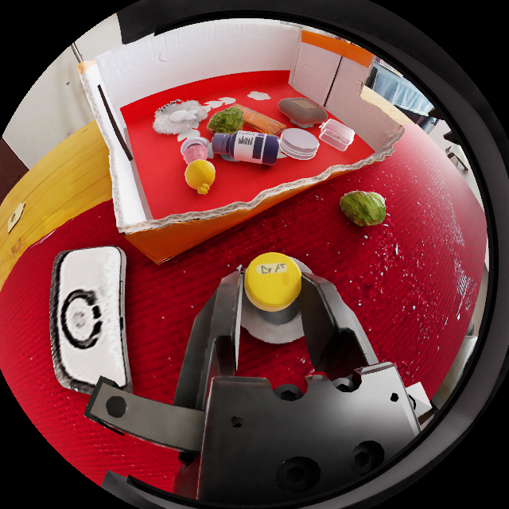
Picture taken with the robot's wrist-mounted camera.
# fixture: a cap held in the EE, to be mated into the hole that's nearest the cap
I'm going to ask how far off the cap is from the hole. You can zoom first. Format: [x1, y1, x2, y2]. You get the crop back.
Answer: [200, 240, 320, 360]
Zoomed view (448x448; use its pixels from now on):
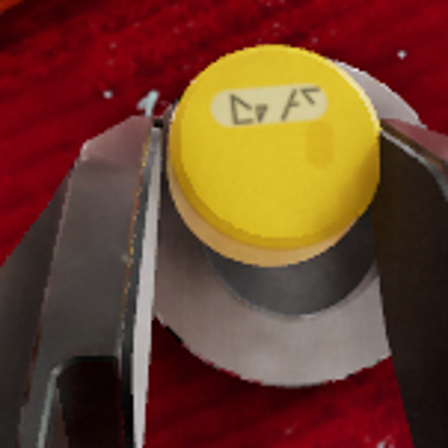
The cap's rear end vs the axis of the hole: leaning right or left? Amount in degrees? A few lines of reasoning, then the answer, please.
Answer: Leading end at (269, 166)
10 mm back along its center line: (277, 145)
If it were straight, that would be at (281, 152)
The difference has a component of 3.4 px left
At about 6.97 px/mm, that's 3.4 / 6.97 = 0.5 mm
Its rear end leans asin(0.5 / 10) = 3° that way, so its leading end points right
So: 3 deg left
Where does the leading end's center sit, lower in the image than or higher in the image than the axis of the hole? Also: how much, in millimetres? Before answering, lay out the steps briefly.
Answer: Leading end at (269, 166), hole at (299, 215)
Gap along the axis ≈ 3.1 mm
Pushed straight in, it lands at (265, 169)
Its miss has a component of 45.7 px up in the image
Scale that way ≈ 6.25 px/mm
Offset = 45.7 / 6.25 = 7.3 mm
So: 7.3 mm higher
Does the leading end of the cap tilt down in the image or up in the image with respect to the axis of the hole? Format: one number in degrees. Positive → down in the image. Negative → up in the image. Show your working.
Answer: Leading end at (269, 166)
10 mm back along its center line: (277, 145)
If it were straight, that would be at (281, 152)
The difference has a component of 7.9 px up in the image
At about 6.93 px/mm, that's 7.9 / 6.93 = 1.1 mm
Its rear end leans asin(1.1 / 10) = 6° that way, so its leading end points down in the image
So: 6
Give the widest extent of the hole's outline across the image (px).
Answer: 202
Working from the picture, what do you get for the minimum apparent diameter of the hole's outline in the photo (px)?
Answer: 197
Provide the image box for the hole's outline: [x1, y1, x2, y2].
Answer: [197, 117, 395, 317]
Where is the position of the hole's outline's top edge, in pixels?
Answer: (296, 116)
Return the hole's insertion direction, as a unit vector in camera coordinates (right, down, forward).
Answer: [-0.09, 0.34, 0.94]
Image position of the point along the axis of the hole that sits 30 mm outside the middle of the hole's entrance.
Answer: (353, 183)
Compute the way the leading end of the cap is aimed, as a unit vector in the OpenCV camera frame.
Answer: [-0.04, 0.45, 0.89]
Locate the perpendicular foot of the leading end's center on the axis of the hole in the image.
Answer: (303, 213)
